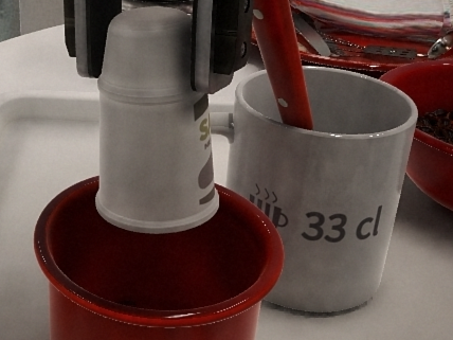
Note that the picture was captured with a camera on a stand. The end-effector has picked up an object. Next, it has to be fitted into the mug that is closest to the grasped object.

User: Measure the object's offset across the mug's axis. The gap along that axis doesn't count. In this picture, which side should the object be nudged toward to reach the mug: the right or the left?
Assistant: It should be nudged toward the right.
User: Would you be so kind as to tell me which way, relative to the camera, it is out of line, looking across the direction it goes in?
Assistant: Away from the camera
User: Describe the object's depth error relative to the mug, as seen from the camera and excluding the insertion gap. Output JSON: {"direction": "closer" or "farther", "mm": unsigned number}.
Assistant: {"direction": "farther", "mm": 5.4}
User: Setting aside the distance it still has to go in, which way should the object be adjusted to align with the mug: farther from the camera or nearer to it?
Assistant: Nearer
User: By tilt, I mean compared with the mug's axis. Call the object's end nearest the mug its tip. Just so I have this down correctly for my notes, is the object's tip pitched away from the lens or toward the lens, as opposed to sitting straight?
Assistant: Toward
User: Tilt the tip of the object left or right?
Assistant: Left
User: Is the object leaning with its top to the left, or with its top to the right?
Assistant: Top to the left
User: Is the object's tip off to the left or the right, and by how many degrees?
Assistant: The right, 4°
